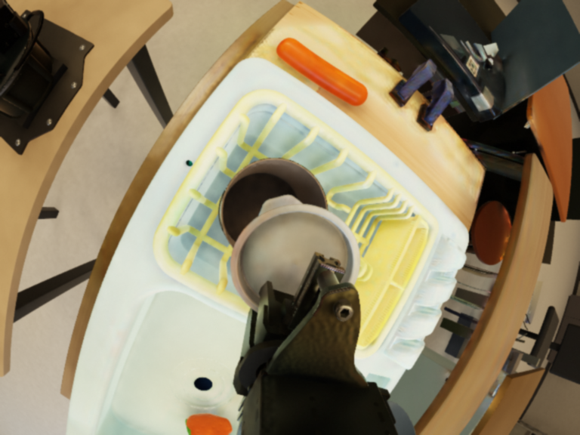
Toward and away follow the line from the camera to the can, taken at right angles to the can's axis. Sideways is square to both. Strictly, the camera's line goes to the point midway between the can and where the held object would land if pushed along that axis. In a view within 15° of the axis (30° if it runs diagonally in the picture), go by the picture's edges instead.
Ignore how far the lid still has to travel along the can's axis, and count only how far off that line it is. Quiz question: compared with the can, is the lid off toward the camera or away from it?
Away from it
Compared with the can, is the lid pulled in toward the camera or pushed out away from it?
Pushed out
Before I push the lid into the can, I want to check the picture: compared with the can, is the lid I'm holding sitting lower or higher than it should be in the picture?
lower
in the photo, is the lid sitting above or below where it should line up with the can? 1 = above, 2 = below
2
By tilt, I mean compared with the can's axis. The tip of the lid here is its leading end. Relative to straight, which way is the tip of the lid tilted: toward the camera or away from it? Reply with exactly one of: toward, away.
away
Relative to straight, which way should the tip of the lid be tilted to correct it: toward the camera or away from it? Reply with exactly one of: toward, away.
toward
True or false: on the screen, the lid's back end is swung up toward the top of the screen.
False
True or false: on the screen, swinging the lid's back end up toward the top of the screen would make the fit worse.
False
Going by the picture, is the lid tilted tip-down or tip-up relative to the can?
tip-up
